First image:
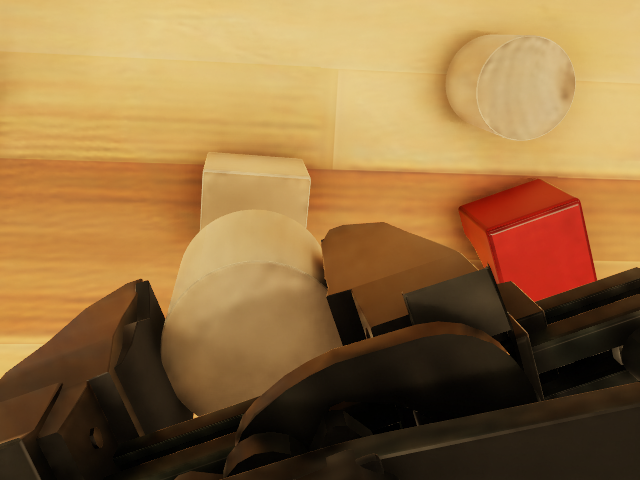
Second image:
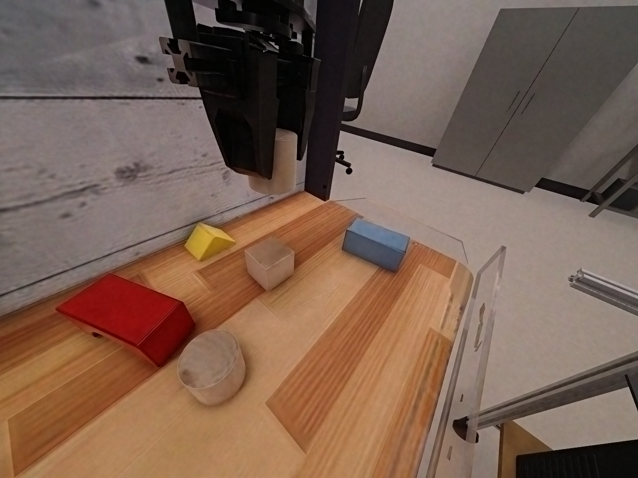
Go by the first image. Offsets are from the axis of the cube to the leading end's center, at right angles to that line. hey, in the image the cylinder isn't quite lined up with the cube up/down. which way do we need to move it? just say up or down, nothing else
down

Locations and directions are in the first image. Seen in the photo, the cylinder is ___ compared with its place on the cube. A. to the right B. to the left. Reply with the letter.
B

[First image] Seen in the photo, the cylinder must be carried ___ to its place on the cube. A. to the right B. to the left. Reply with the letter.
A

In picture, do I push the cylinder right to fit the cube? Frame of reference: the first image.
Yes
